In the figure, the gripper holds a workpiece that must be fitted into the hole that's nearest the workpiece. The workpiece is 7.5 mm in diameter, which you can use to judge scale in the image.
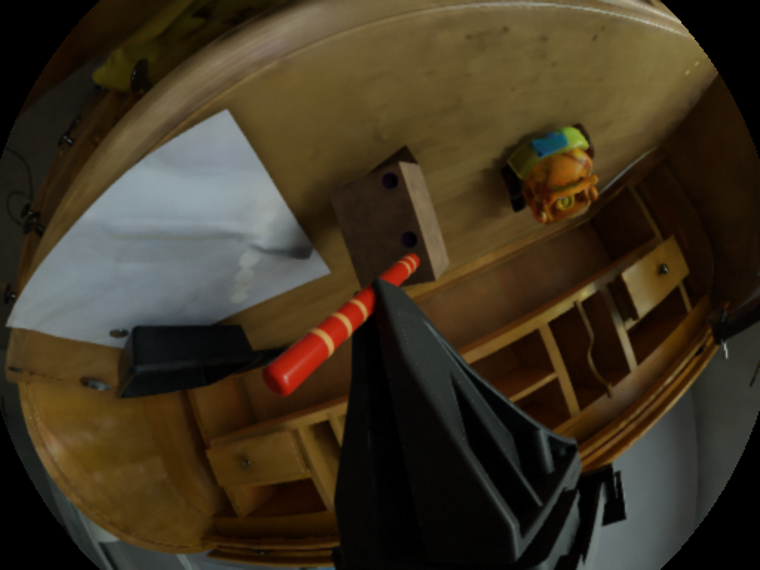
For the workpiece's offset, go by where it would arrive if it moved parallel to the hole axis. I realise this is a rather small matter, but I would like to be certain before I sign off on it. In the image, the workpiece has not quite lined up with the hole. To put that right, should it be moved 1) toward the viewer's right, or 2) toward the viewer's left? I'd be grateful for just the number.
2
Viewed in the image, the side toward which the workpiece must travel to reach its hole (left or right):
Left
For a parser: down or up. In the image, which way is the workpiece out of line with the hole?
down
